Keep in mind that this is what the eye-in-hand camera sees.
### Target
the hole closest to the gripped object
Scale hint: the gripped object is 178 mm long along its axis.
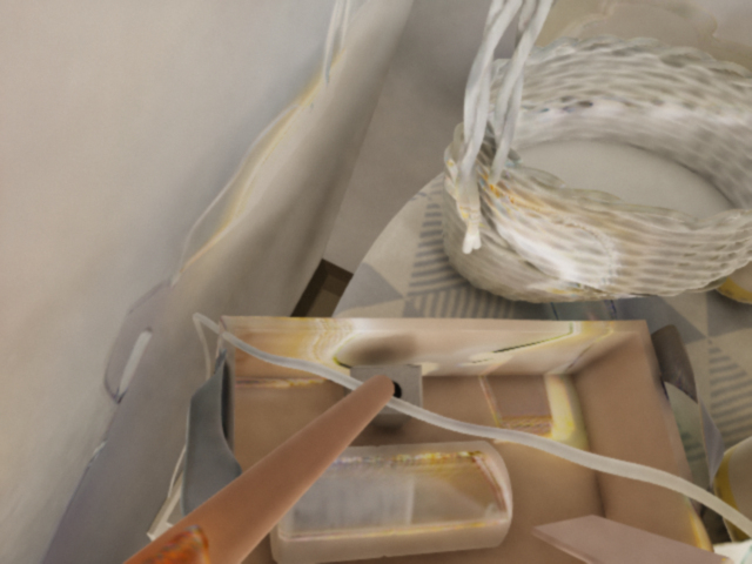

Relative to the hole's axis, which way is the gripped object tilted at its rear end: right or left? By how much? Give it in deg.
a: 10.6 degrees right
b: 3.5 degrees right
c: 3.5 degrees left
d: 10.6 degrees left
c
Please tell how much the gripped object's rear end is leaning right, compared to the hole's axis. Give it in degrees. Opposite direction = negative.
-3.5
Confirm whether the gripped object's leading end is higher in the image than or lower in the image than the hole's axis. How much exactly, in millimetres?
8.8 mm higher
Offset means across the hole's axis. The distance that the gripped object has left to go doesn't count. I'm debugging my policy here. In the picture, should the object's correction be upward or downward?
Downward
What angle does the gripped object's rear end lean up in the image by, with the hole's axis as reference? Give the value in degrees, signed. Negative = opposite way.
-4.4
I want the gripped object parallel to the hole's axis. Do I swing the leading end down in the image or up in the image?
down
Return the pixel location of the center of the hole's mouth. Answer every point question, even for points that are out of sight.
[389, 392]
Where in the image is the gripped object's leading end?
[380, 388]
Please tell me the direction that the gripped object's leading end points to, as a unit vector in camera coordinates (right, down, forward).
[0.18, 0.00, 0.98]
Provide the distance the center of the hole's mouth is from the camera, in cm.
29.8 cm
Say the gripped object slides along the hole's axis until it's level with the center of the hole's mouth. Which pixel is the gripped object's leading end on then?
[402, 373]
